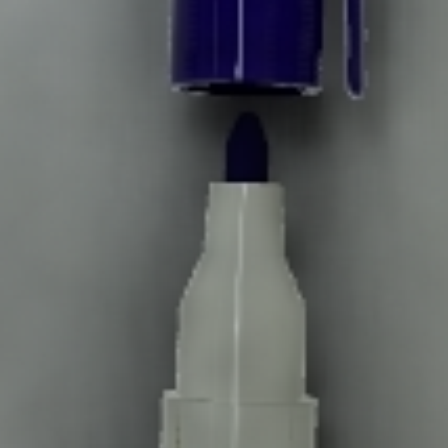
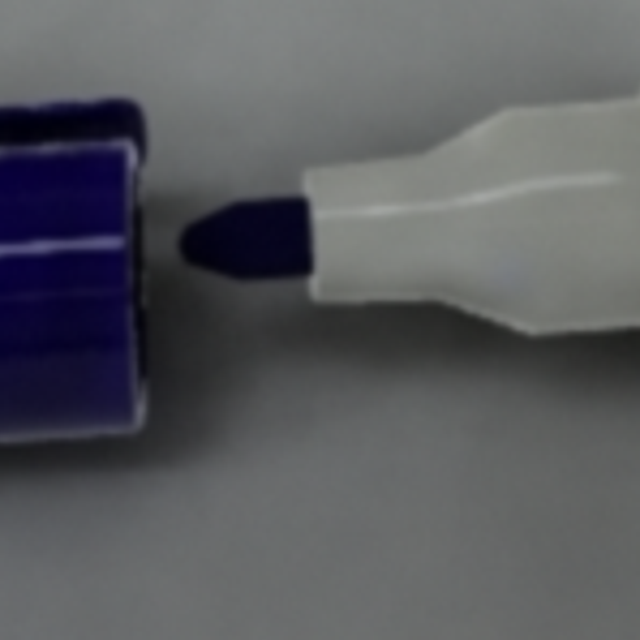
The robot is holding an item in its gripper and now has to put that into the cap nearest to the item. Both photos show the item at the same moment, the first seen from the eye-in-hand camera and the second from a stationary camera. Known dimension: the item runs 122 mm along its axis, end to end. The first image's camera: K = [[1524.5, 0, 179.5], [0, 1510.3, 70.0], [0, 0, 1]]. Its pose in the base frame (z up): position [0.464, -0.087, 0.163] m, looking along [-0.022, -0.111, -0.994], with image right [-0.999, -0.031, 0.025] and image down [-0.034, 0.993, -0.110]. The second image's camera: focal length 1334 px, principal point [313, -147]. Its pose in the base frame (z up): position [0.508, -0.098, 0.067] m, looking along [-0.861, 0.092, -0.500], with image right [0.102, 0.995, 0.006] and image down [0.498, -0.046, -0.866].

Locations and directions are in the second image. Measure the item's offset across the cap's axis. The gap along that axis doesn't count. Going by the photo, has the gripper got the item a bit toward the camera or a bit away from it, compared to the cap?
A bit toward the camera, 1 mm.
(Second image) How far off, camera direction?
1 mm too close to the camera.
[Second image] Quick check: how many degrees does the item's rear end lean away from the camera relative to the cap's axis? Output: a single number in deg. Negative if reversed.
-1
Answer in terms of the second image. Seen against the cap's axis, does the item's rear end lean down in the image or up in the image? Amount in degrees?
0 degrees
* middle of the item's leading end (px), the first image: [248, 110]
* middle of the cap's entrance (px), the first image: [244, 89]
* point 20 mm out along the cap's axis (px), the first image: [239, 285]
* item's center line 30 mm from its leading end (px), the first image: [239, 411]
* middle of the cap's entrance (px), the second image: [138, 280]
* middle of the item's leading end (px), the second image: [176, 245]
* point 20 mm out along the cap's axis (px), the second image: [484, 255]
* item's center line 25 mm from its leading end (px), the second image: [611, 212]
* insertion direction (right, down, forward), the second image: [-0.99, 0.04, -0.09]
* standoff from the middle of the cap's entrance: 2 mm
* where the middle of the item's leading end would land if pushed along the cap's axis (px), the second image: [135, 248]
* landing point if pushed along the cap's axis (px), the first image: [248, 87]
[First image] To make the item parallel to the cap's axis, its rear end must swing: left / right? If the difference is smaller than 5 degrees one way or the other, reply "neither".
neither
